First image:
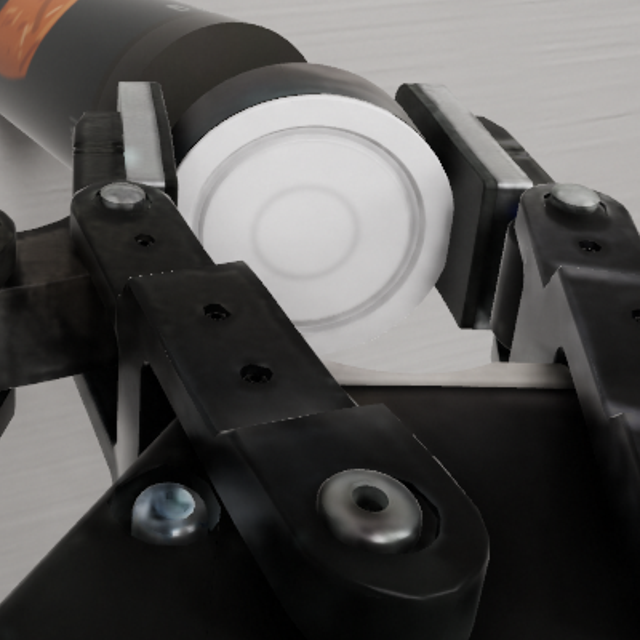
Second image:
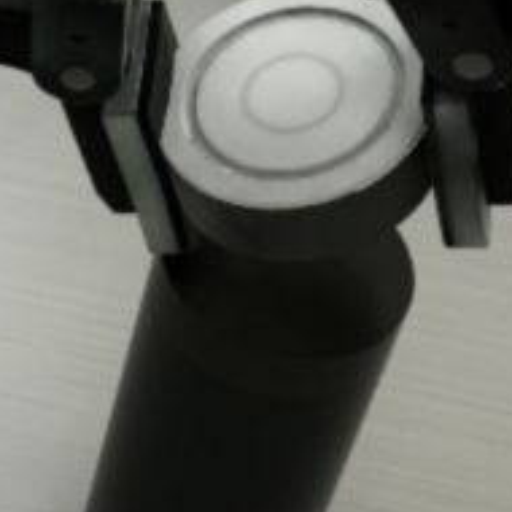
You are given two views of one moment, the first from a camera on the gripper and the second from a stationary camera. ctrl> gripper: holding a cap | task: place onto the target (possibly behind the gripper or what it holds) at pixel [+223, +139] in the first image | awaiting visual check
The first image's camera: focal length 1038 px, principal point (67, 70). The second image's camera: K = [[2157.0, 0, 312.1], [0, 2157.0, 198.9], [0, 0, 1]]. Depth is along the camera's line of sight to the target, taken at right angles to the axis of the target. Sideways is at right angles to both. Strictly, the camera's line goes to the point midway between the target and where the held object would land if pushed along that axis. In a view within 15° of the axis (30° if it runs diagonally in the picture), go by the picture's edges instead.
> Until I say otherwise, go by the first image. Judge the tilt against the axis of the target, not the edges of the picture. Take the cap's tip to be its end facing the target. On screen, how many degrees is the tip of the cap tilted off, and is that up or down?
18.2°, up

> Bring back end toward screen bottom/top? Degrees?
Toward screen top, 18.2°

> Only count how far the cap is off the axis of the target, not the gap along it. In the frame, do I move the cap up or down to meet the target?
up

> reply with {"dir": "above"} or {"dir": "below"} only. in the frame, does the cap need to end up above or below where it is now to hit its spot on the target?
{"dir": "above"}

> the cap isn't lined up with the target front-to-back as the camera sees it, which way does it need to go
back, away from the camera

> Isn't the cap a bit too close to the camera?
Yes

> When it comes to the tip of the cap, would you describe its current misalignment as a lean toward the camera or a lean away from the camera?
Away
